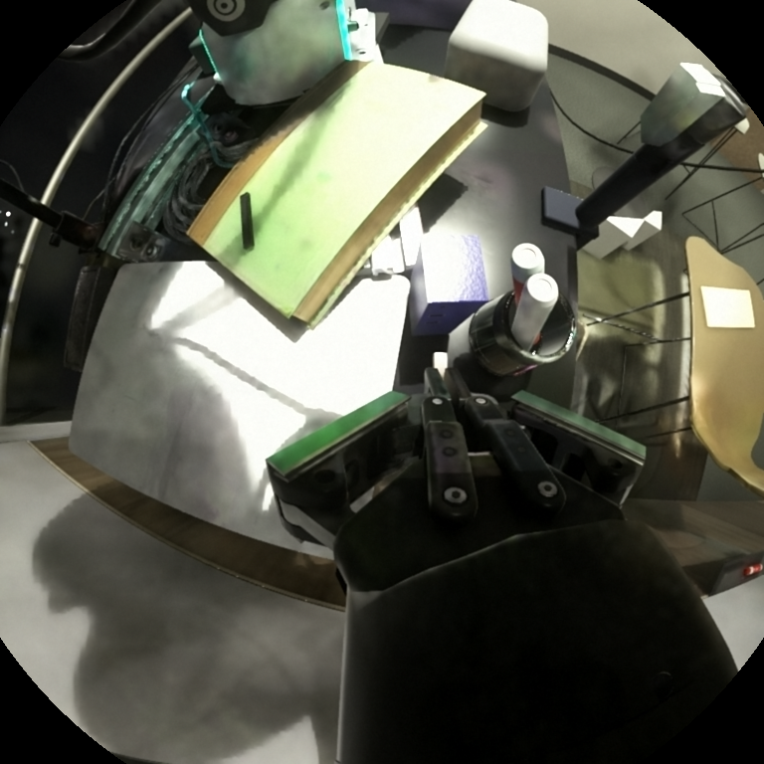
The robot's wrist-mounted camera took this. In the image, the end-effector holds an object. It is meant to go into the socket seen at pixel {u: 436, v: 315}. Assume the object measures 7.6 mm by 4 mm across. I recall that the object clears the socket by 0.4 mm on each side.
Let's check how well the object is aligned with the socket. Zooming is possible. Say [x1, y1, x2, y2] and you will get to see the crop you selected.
[380, 270, 500, 390]
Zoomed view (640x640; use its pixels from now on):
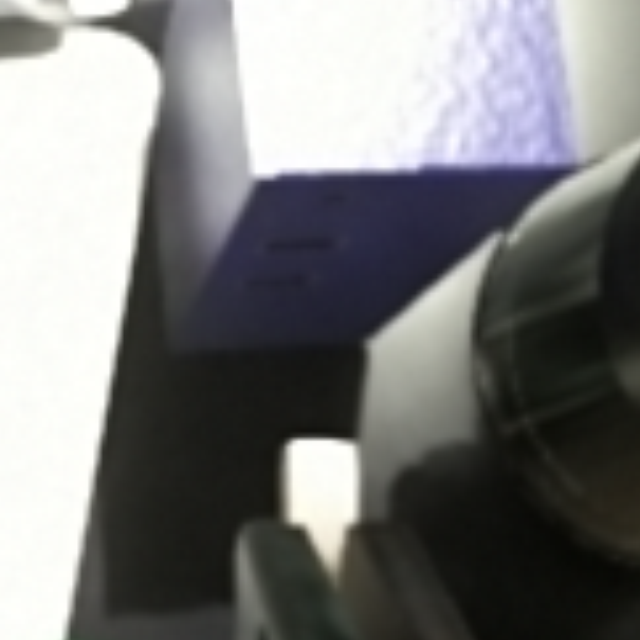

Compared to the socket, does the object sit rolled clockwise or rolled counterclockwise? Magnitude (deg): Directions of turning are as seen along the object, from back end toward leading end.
Unclear from this view: somewhere between 5 degrees clockwise and 30 degrees counterclockwise. I'd look again from closer, or from another side.

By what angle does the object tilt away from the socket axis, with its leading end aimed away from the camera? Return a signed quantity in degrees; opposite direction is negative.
0

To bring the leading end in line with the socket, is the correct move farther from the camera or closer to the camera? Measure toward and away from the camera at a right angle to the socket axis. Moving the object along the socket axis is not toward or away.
farther

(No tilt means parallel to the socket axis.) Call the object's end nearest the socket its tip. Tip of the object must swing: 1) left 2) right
1

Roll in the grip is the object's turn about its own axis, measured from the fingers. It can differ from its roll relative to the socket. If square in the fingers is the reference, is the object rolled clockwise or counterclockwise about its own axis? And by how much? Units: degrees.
Unclear from this view: probably between 13 degrees clockwise and 21 degrees counterclockwise. A closer look or another angle would help.

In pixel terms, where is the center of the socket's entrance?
(302, 244)

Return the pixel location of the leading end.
(320, 444)

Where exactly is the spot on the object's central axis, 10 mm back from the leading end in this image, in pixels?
(319, 540)

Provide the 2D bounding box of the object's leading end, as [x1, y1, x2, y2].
[281, 441, 359, 447]

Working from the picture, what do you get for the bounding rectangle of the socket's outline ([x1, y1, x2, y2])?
[263, 238, 343, 251]

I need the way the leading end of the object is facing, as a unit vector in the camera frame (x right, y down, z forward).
[0.02, -1.00, 0.00]

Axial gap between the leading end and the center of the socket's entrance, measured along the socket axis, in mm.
23.2 mm

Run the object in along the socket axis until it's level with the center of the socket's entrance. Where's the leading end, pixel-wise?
(300, 225)

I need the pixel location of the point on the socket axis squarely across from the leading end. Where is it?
(321, 452)

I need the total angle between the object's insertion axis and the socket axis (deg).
5 degrees
